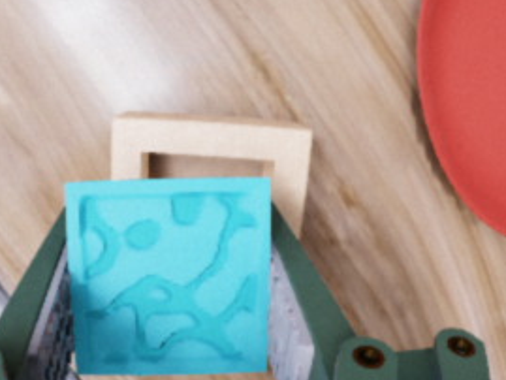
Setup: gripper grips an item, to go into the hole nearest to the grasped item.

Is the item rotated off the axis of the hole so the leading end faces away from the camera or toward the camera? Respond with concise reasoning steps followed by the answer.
If it were straight, the item would be seen about 21° from end-on
It's seen about 9° from end-on
Its tail end leans 21 - 9 = 12° toward the camera, so its leading end points away from the camera
So: away

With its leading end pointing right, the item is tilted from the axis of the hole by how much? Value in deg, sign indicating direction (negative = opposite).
-3

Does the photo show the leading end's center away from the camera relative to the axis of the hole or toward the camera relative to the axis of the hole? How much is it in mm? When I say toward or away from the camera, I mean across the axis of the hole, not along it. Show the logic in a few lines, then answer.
Leading end at (169, 249), hole at (203, 220)
Gap along the axis ≈ 28.0 mm
Pushed straight in, it lands at (174, 225)
Its miss has a component of 8.2 px away from the camera
Scale that way ≈ 2.36 px/mm
Offset = 8.2 / 2.36 = 3.5 mm
So: 3.5 mm away

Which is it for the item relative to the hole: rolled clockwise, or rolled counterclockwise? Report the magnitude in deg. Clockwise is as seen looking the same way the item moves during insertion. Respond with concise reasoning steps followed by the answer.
Across its leading end, its midline runs from (98, 251) to (240, 248)
Matched to the hole, that would run from (98, 246) to (240, 253)
So it's rolled about 4° counterclockwise
So: 4° counterclockwise
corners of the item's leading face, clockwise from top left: (95, 180), (239, 177), (239, 316), (102, 319)
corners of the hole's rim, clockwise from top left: (140, 151), (275, 160), (260, 283), (137, 275)
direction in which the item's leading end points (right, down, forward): [0.02, -0.14, 0.99]
